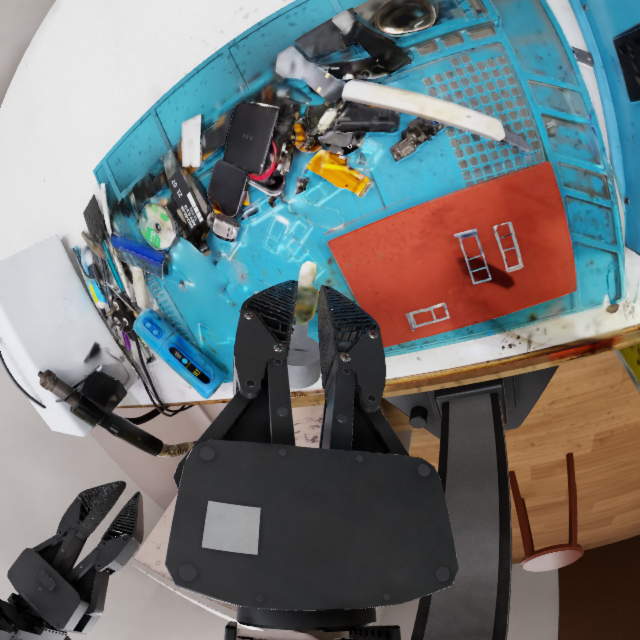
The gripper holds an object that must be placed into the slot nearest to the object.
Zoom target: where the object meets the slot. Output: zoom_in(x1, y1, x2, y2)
zoom_in(200, 220, 360, 380)
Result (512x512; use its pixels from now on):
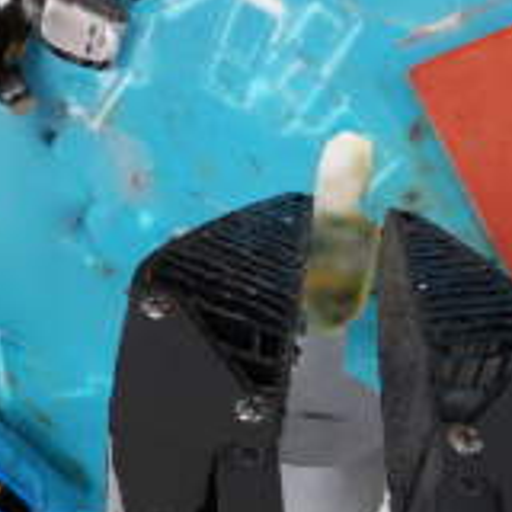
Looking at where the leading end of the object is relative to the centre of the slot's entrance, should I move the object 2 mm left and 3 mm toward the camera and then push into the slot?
No. Tilt the object's tail end 3 deg toward the camera, pivoting on its leading end. Roll it 7 deg clockwise, as seen from its tail end. Then make that move, and push it straight in.
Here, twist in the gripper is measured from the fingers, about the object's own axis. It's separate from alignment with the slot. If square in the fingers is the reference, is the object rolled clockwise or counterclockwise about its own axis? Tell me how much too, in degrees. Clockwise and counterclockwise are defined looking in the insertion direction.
Counterclockwise, 1 deg
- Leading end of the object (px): (327, 335)
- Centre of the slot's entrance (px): (311, 415)
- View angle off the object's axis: 59 deg
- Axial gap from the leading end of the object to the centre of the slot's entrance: 19 mm
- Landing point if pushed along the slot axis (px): (323, 406)
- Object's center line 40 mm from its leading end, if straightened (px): (339, 160)
